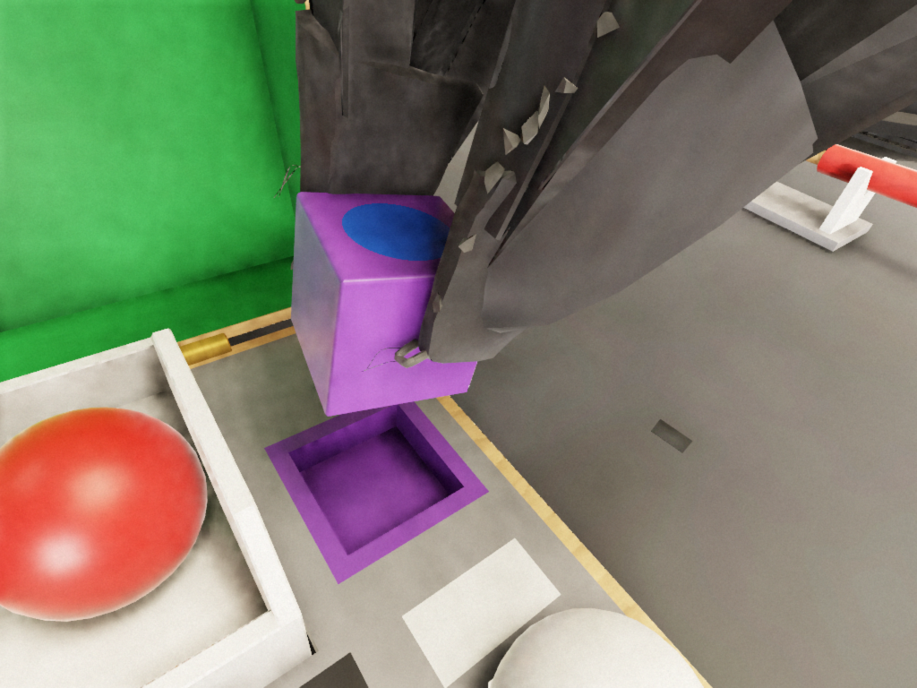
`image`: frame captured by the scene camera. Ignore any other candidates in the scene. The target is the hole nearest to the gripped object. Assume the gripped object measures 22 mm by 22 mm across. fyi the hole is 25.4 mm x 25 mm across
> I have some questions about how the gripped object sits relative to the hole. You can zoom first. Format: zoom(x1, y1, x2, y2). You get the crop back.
zoom(160, 198, 650, 688)
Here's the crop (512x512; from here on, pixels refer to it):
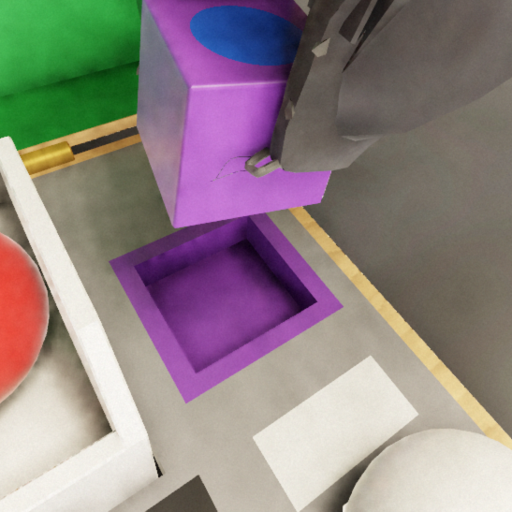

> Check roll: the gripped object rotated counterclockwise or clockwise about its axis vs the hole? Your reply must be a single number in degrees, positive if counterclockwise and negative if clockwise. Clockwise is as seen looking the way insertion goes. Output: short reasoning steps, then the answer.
Across its lower end, its midline runs from [152, 174] to [292, 156]
Matched to the hole, that would run from [156, 183] to [286, 149]
So it's rolled about 10° clockwise
Final answer: -10

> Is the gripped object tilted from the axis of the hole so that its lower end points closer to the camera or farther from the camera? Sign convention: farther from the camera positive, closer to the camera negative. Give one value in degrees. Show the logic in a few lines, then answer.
Lower end at [226, 165]
20 mm back along its center line: [248, 47]
If it were straight, that would be at [226, 49]
The difference has a component of 4.0 px farther from the camera
At about 4.24 px/mm, that's 4.0 / 4.24 = 0.9 mm
Its rear end leans asin(0.9 / 20) = 3° that way, so its lower end points closer to the camera
Final answer: -3

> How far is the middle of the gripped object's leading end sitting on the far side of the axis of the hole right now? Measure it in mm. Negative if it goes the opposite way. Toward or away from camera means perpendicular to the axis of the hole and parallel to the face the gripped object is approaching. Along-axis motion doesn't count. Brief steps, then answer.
Lower end at [226, 165], hole at [225, 283]
Gap along the axis ≈ 30.9 mm
Pushed straight in, it lands at [227, 284]
Its miss has a component of 0.2 px closer to the camera
Scale that way ≈ 4.54 px/mm
Offset = 0.2 / 4.54 = 0.0 mm
Final answer: 0.0

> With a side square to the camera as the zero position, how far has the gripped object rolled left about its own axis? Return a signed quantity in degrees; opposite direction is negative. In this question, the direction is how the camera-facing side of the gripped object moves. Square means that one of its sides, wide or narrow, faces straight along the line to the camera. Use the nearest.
-26

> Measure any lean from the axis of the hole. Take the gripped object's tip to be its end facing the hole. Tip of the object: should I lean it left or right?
Right.

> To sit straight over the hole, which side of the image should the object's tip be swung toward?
Right

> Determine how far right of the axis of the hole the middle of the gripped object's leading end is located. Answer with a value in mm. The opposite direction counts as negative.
0.3
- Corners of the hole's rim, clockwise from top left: [134, 264], [248, 214], [318, 304], [195, 374]
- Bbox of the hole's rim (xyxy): [134, 214, 318, 374]
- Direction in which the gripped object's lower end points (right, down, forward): [-0.23, 0.76, 0.60]
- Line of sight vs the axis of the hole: 34°
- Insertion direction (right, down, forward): [-0.10, 0.74, 0.67]
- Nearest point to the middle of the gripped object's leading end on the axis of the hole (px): [224, 164]
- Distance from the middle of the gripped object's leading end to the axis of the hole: 0.3 mm
